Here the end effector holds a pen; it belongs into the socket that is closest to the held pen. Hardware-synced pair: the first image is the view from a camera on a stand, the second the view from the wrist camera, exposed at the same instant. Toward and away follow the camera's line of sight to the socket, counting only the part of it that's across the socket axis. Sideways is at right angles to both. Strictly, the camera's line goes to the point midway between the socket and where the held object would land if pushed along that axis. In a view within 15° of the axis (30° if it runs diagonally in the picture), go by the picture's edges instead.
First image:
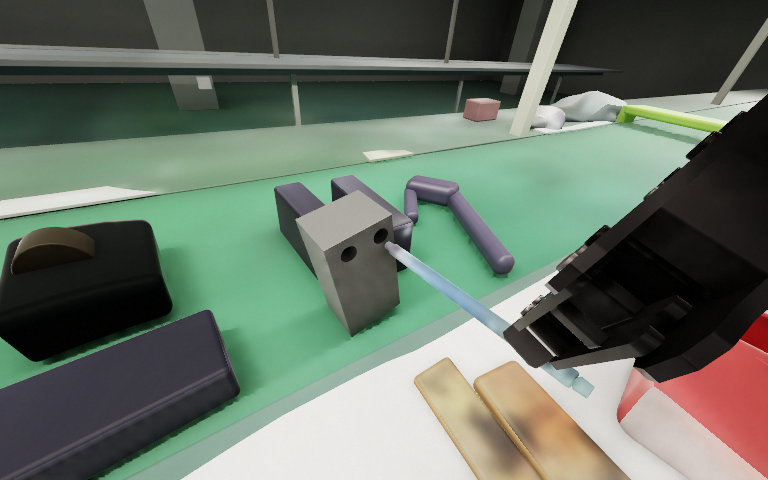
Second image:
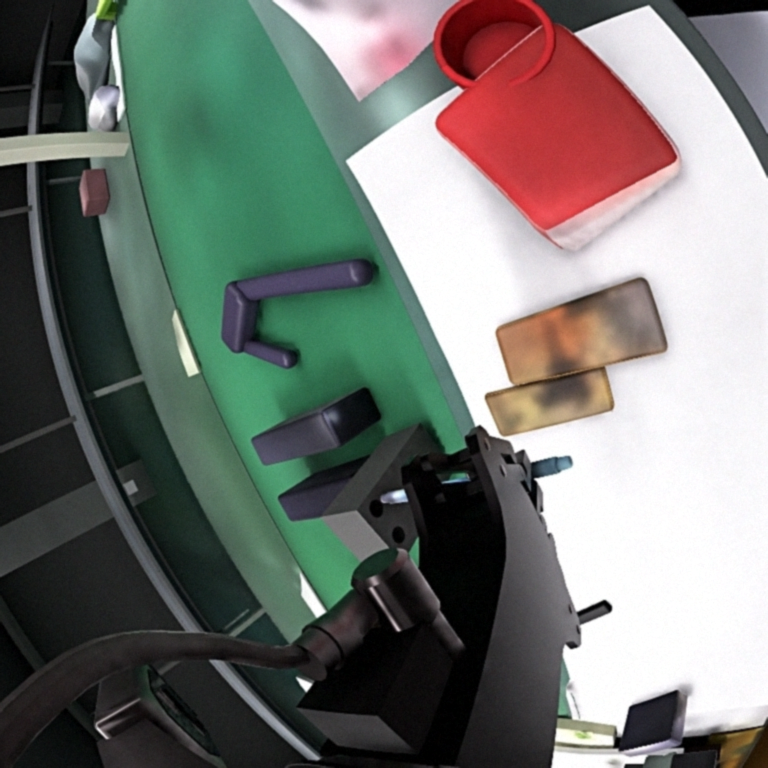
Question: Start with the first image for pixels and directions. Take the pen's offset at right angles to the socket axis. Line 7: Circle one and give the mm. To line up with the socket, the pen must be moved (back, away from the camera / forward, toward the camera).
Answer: Forward, toward the camera, 7.0 mm
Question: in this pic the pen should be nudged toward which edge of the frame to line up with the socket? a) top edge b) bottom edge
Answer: a
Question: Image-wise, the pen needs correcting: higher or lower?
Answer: Higher
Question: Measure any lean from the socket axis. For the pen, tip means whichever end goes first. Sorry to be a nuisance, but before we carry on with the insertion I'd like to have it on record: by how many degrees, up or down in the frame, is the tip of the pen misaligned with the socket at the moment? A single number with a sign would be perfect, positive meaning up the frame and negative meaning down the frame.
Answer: -3°
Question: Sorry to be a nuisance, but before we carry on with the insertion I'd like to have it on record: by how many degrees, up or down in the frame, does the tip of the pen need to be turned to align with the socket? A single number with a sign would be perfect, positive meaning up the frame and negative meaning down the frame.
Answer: +3°
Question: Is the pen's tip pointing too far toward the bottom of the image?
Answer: Yes
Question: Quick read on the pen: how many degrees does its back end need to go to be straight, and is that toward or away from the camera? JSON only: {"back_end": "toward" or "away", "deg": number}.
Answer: {"back_end": "away", "deg": 5}
